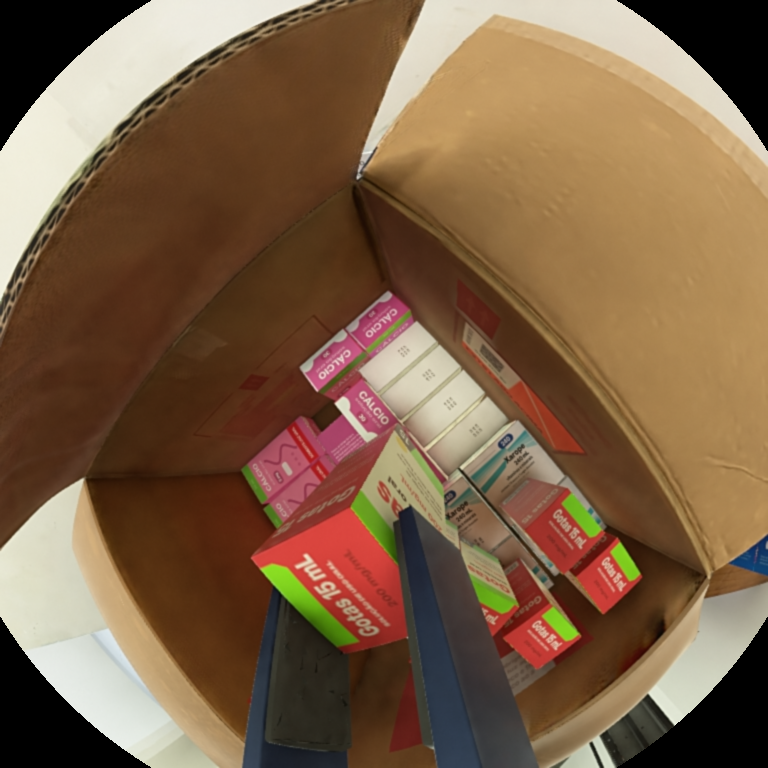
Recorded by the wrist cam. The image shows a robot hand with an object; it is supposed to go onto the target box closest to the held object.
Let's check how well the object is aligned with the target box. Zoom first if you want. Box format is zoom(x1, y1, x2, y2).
zoom(190, 370, 560, 740)
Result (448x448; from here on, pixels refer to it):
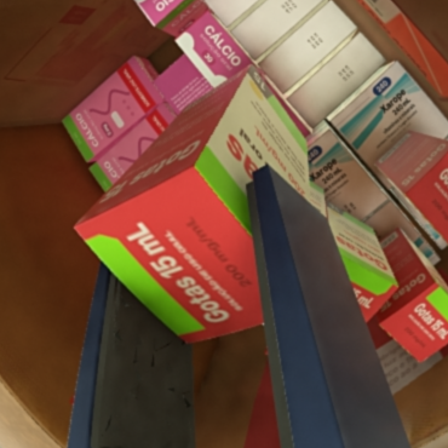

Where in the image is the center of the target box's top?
[267, 119]

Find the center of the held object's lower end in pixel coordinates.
[246, 124]

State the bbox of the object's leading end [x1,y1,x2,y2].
[185, 62, 307, 179]

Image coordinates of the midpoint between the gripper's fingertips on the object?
[214, 239]

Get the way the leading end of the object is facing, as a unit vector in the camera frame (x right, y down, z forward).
[0.15, -0.07, 0.99]

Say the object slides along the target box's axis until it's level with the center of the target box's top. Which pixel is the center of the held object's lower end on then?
[274, 114]

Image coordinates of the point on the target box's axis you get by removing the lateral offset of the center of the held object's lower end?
[234, 131]

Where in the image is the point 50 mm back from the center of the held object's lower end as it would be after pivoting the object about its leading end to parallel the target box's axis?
[214, 135]

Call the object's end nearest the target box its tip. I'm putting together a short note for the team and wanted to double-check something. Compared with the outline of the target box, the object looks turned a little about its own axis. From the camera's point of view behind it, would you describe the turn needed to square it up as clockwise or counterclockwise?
Counterclockwise

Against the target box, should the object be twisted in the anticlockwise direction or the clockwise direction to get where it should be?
anticlockwise

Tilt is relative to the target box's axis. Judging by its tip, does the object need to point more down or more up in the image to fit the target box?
down

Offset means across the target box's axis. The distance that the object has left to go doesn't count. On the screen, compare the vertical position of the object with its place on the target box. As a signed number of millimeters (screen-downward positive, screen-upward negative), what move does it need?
+3.0 mm

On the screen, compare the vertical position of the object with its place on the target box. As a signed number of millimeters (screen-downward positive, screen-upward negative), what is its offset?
-3.0 mm

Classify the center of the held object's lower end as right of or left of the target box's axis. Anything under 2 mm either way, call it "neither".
Right

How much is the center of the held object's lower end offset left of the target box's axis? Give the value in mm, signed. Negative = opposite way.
-4.8

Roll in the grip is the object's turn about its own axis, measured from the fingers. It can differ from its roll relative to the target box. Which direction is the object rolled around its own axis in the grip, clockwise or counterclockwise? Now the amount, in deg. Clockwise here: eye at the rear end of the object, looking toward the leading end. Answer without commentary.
0°

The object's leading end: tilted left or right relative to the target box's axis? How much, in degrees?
Left, 2°
